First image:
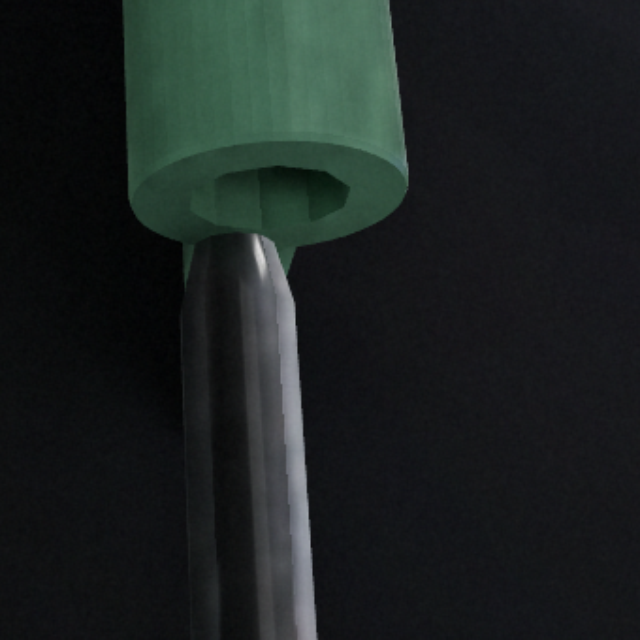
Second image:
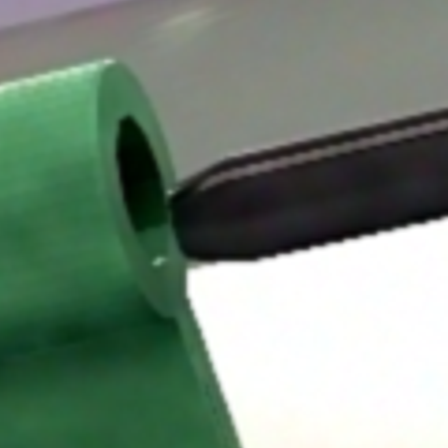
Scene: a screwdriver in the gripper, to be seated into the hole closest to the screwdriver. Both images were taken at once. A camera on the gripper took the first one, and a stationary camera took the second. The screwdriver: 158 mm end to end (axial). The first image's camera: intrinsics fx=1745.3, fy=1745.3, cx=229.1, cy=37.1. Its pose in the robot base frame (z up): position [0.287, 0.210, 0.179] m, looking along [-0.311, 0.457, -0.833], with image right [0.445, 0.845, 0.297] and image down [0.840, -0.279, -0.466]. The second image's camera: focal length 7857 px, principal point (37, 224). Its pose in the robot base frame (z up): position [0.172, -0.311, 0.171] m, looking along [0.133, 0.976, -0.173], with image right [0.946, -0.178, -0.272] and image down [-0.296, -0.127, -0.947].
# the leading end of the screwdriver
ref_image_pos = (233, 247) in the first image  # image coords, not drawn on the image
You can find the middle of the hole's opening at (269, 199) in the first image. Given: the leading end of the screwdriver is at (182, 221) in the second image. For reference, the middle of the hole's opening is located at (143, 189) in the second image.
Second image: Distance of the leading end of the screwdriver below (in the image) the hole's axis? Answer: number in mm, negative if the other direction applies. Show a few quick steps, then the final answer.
Leading end at (182, 221), hole at (143, 189)
Gap along the axis ≈ 2.8 mm
Pushed straight in, it lands at (146, 230)
Its miss has a component of 40.2 px toward the bottom of the picture
Scale that way ≈ 13.26 px/mm
Offset = 40.2 / 13.26 = 3.0 mm
So: 3.0

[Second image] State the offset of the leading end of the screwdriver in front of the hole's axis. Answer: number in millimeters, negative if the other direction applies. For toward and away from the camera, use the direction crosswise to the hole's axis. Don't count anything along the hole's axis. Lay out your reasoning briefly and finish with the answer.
The second image: leading end at (182, 221), hole at (143, 189)
The first image: leading end at (233, 247), hole at (269, 199)
Let g be the gap along the axis, d the offset away from the second image's camera, and s the offset downward in the second image
s ≈ 3.0 mm
In the second image it looks 2.3 mm out along the axis: 0.96 g + 0.27 d = 2.3
In the first image it looks -2.8 mm across the axis (right is positive): 0.86 d - 0.51 s = -2.8
Solving: g = 2.8 mm, d = -1.5 mm
So: 1.5
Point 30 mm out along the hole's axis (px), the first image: (299, 629)
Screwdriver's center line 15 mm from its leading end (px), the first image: (244, 452)
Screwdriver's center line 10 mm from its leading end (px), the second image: (307, 193)
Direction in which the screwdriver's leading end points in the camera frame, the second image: [-0.93, 0.21, 0.29]
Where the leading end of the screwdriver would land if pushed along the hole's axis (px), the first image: (231, 211)
